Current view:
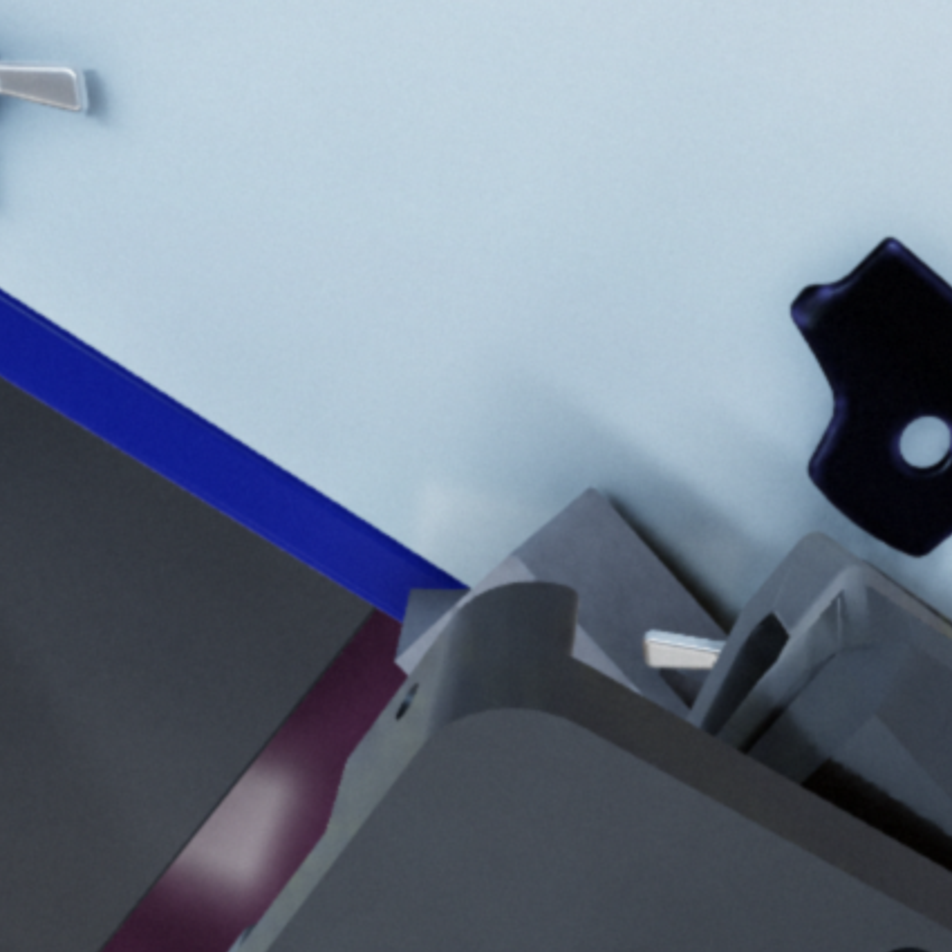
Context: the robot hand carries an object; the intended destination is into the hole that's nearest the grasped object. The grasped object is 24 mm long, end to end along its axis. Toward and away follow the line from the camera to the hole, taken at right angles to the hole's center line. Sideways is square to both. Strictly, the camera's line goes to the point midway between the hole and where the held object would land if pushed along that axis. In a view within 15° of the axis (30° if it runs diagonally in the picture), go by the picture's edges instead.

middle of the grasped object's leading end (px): [709, 704]
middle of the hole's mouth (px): [736, 727]
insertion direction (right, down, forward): [-0.65, 0.45, 0.61]
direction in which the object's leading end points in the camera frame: [-0.58, 0.45, 0.68]
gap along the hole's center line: 2.8 mm

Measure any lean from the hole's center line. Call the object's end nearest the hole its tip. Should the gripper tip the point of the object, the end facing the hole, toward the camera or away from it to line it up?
Toward the camera

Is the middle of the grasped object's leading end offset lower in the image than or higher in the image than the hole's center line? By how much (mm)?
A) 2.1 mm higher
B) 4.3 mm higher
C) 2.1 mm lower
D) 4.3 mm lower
B

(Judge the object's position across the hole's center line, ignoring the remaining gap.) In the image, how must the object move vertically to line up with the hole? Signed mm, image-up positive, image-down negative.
-4.3 mm

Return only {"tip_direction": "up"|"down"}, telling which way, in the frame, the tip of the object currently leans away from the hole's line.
{"tip_direction": "down"}

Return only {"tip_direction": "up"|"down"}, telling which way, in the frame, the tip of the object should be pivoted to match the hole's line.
{"tip_direction": "up"}

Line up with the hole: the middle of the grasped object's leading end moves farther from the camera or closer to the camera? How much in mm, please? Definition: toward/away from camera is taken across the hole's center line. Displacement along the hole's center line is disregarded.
farther, 4.8 mm
